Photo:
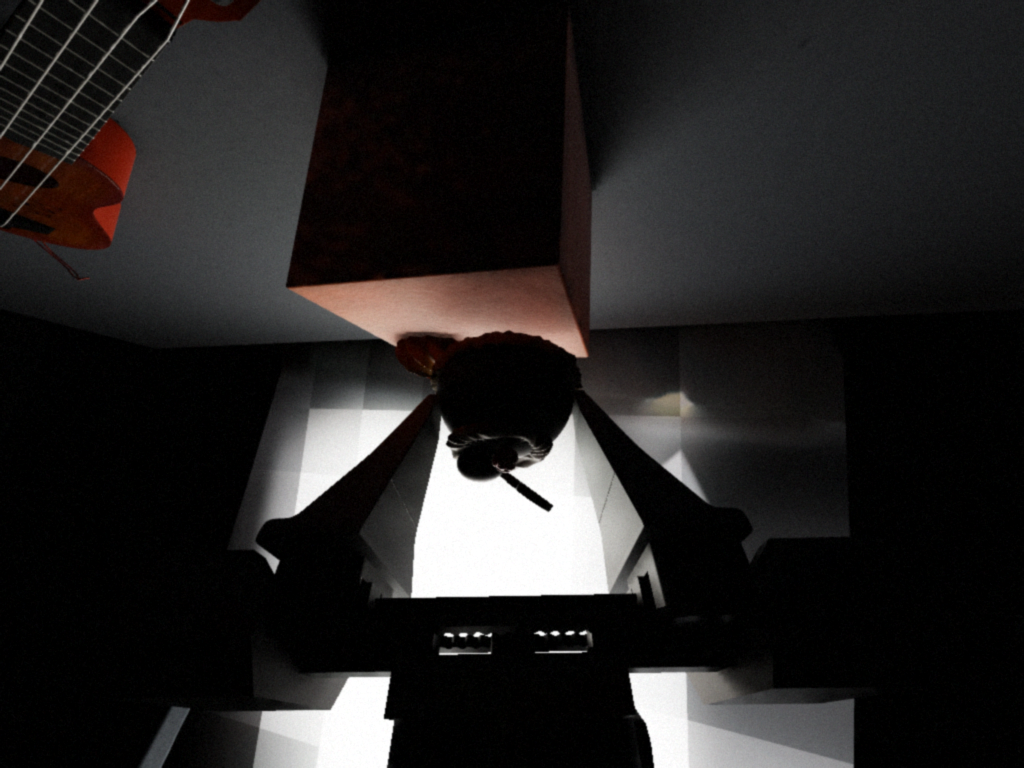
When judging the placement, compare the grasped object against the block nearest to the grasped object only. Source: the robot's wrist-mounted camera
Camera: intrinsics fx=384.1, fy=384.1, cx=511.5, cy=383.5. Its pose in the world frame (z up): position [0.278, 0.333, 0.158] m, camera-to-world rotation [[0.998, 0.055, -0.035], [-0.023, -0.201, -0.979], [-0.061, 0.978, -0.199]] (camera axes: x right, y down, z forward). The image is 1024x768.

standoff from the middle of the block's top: 20.9 mm
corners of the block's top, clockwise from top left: (282, 287), (559, 263), (589, 357), (420, 360)
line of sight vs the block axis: 71.0°
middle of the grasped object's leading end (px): (507, 377)
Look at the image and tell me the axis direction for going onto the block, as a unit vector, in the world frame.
[0.00, 0.00, -1.00]
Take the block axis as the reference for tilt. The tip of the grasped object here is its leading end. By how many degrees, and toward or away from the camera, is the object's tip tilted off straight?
21.1 degrees, away from the camera.
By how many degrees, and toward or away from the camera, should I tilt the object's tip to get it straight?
21.1 degrees, toward the camera.
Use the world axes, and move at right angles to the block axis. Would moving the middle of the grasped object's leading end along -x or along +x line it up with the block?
-x
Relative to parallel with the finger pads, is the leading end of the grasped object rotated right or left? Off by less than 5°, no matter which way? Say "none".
none
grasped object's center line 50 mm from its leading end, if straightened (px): (499, 494)
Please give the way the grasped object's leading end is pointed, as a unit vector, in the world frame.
[-0.06, -0.36, -0.93]
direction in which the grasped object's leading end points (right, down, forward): [0.00, -0.84, 0.54]
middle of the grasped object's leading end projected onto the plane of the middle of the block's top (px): (509, 332)
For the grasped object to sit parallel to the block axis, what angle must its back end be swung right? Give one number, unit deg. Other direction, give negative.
-1.3
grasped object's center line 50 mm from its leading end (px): (505, 489)
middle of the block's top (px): (465, 329)
